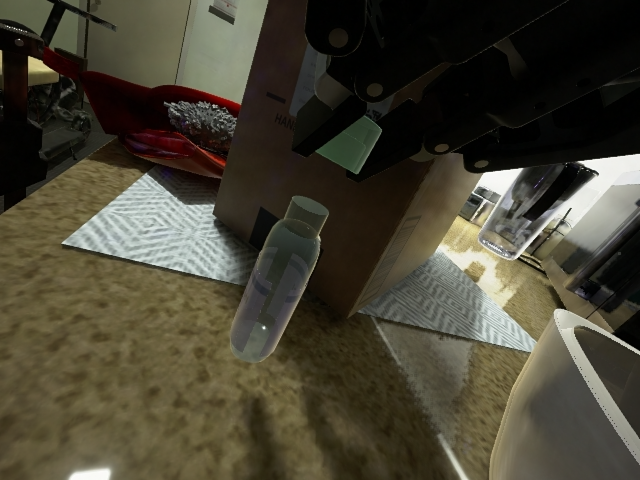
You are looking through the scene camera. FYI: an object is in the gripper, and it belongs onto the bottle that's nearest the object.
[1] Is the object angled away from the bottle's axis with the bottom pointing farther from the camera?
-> No
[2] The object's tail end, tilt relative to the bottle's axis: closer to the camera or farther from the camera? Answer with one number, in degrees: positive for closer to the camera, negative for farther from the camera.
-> -7.9
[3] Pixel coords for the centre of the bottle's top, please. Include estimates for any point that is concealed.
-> (310, 205)
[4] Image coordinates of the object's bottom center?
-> (333, 161)
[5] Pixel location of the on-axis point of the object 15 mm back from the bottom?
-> (350, 129)
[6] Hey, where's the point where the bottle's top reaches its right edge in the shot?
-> (329, 213)
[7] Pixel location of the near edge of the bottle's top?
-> (308, 211)
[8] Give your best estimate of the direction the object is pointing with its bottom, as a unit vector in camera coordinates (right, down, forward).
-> [-0.47, 0.85, 0.26]
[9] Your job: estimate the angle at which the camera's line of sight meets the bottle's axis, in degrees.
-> 72.5°
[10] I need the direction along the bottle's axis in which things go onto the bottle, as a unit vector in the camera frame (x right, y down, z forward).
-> [-0.40, 0.83, 0.39]
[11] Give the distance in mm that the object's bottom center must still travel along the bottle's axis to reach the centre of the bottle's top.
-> 22.9 mm
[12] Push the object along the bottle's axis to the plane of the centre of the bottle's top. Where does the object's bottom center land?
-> (313, 206)
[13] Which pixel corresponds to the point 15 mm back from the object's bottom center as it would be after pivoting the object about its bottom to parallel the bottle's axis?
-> (348, 128)
